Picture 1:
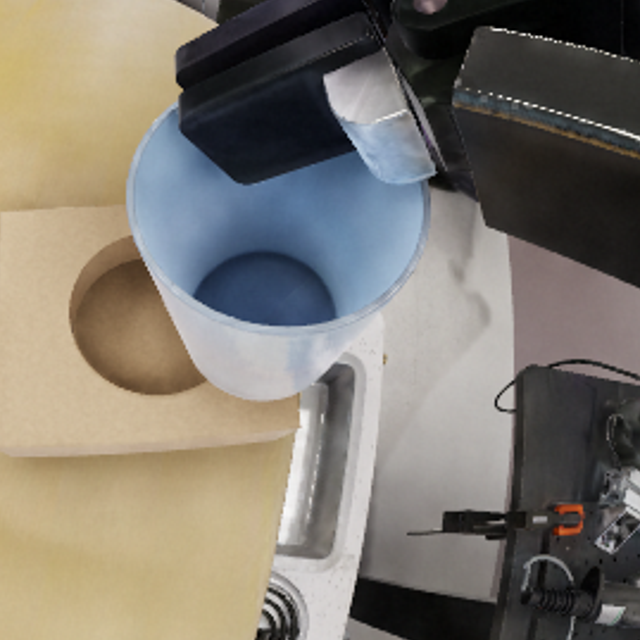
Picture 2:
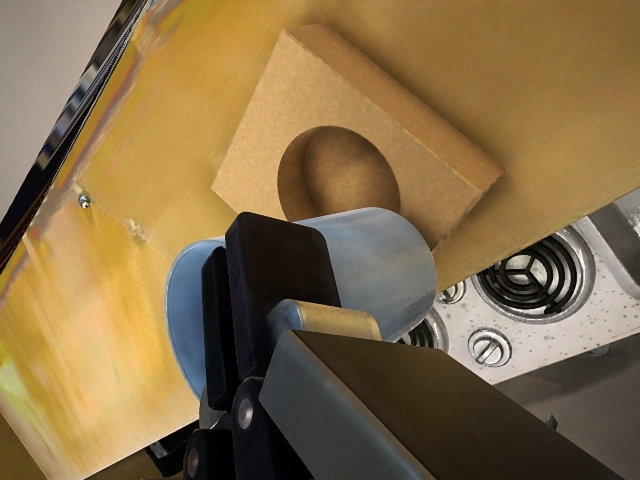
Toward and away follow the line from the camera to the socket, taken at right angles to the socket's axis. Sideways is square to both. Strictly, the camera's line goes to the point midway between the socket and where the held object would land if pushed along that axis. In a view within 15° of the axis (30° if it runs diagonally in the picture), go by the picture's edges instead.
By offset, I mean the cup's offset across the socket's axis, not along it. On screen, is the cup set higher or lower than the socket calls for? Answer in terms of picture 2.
lower

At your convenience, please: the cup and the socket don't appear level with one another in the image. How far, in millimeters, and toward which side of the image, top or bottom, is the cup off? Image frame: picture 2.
Toward the bottom, 28.0 mm

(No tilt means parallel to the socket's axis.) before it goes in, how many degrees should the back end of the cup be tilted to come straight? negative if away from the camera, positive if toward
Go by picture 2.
+1.8°

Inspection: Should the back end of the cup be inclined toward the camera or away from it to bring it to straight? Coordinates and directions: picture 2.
The back end should be inclined 1.8° toward the camera.

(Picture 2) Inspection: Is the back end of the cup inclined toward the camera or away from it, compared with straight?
The back end is inclined 1.8° away from the camera.

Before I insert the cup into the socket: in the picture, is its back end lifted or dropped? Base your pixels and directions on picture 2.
Lifted

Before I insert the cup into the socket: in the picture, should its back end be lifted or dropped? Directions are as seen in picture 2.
Dropped
